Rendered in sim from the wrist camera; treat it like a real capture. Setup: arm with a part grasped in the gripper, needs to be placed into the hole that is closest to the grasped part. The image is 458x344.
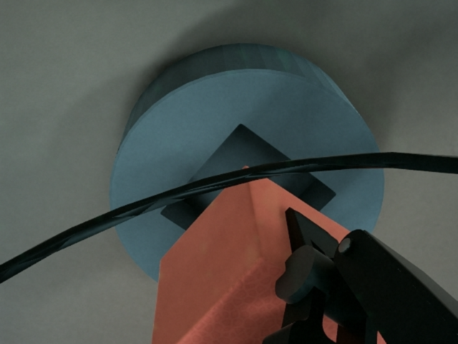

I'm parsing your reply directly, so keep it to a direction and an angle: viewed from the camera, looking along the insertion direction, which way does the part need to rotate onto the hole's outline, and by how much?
clockwise 2°
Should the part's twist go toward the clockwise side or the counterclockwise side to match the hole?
clockwise
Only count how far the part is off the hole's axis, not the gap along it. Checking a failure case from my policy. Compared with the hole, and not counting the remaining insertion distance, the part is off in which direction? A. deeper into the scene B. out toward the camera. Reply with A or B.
A
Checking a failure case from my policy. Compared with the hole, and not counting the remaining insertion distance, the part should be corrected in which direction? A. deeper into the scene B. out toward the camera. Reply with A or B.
B
